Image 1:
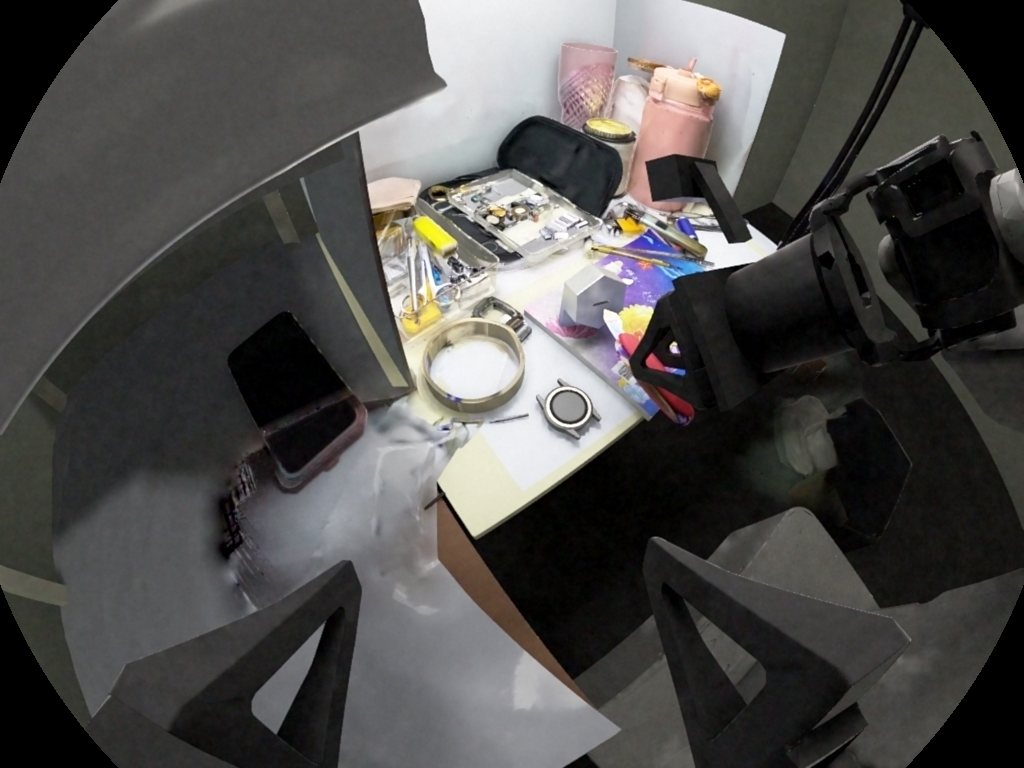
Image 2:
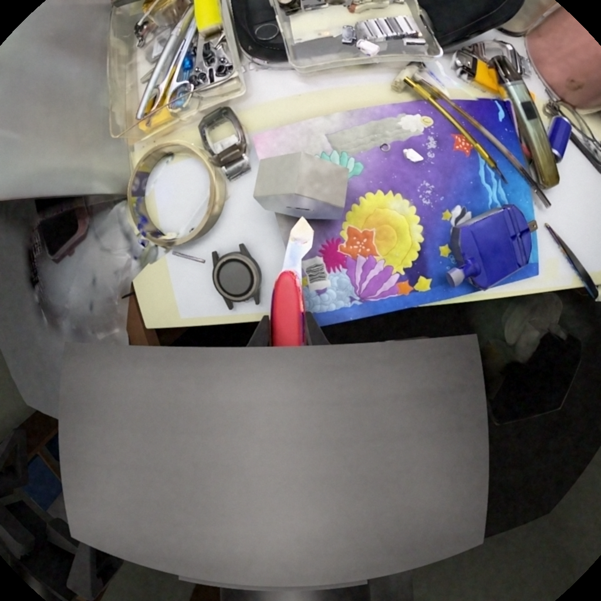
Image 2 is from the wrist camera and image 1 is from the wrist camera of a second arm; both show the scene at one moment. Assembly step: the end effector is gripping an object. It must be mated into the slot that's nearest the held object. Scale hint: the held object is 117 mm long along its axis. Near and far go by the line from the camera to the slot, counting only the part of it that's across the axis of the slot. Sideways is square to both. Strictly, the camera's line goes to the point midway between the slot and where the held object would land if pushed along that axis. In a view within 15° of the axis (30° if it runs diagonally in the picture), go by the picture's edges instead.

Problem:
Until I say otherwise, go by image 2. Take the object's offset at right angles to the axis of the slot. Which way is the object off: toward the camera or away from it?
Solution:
Away from the camera, 5 mm.
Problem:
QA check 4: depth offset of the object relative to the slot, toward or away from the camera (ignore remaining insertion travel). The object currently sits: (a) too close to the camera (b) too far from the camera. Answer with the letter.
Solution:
b
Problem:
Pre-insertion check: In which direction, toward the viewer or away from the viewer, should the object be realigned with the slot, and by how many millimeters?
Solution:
Toward the viewer, 5 mm
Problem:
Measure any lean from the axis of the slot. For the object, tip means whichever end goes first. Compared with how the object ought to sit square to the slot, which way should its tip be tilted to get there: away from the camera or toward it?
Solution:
Away from the camera
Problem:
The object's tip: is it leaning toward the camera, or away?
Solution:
toward
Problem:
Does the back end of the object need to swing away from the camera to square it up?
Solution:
No
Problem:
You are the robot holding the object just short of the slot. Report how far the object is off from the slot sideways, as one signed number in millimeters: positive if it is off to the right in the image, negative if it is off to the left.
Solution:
+2 mm
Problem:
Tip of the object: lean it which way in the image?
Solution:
Right
